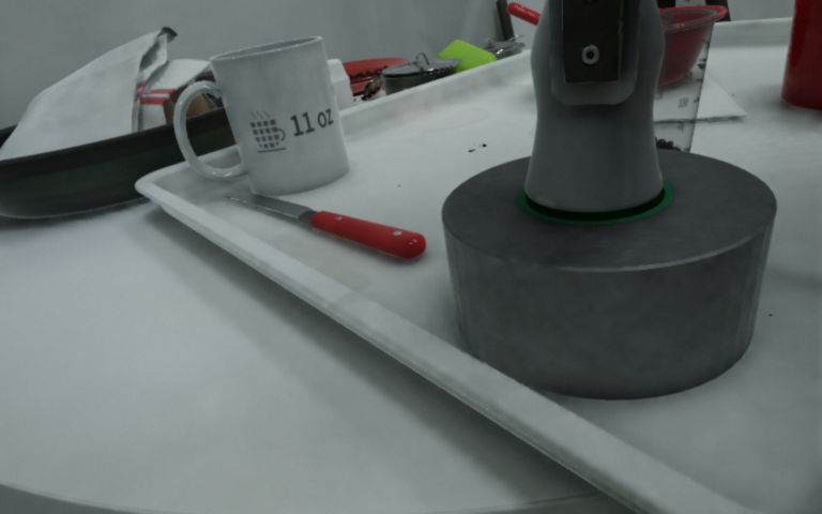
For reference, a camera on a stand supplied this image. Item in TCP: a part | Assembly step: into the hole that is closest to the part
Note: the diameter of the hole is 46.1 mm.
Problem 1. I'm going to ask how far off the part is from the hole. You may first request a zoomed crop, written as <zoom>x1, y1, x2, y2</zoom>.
<zoom>450, 40, 700, 290</zoom>
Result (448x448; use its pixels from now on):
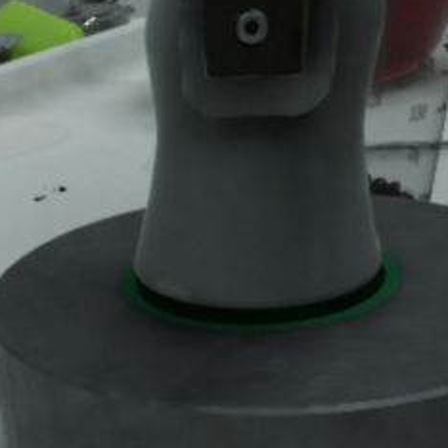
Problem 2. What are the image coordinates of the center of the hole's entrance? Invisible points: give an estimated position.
x=255, y=274
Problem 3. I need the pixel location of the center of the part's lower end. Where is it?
x=252, y=262
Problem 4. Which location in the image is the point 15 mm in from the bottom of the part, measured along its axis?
x=255, y=186
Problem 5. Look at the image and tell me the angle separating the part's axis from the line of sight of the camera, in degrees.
68
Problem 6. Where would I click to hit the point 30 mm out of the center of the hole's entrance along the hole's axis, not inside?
x=256, y=120
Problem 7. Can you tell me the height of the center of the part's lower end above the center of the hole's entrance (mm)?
3
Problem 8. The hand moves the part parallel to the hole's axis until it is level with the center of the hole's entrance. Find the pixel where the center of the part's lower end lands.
x=252, y=276
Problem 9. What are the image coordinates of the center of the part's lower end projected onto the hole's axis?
x=255, y=260
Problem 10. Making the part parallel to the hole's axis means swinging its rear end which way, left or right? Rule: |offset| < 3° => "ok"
ok
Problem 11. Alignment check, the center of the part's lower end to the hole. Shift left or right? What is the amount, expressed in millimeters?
0 mm
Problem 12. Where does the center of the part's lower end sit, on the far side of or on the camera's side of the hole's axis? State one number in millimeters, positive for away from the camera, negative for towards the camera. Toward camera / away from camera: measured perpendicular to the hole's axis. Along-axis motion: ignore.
-1
